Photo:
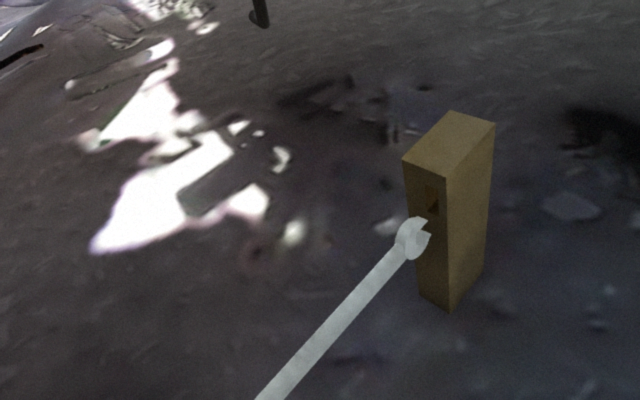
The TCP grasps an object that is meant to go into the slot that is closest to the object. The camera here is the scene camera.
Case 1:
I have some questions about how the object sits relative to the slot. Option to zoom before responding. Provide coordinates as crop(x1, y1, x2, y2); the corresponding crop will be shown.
crop(300, 120, 500, 320)
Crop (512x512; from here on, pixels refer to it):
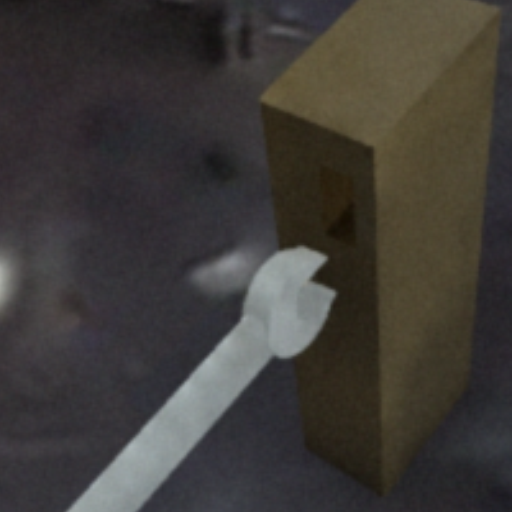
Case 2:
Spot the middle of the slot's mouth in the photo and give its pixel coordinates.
[337, 207]
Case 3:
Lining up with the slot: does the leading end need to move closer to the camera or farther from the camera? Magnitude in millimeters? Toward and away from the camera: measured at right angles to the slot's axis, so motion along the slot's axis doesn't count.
5.0 mm closer
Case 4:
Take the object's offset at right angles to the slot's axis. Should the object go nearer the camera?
Yes
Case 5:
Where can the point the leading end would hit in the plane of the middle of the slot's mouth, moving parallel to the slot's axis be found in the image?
[346, 237]
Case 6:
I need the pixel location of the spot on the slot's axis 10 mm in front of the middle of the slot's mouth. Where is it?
[297, 251]
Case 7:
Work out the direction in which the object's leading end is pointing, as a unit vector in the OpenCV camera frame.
[0.68, -0.63, 0.37]
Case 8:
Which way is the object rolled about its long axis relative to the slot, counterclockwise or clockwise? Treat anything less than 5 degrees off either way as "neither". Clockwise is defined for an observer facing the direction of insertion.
Counterclockwise
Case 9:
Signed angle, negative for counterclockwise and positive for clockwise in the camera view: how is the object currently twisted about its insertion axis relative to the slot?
-8°
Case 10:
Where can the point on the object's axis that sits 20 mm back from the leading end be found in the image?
[236, 361]
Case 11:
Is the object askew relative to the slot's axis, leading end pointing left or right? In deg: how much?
0 degrees
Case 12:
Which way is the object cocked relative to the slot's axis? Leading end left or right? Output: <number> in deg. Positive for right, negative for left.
0
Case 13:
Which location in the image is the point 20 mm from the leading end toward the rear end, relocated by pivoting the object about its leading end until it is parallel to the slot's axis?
[236, 362]
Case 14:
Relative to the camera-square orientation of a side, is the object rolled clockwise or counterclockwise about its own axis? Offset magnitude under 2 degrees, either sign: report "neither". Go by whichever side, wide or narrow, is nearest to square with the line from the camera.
Counterclockwise
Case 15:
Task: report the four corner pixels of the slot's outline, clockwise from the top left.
[318, 163], [352, 177], [356, 249], [324, 233]
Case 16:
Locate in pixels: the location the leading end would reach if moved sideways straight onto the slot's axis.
[309, 238]
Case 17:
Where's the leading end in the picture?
[319, 268]
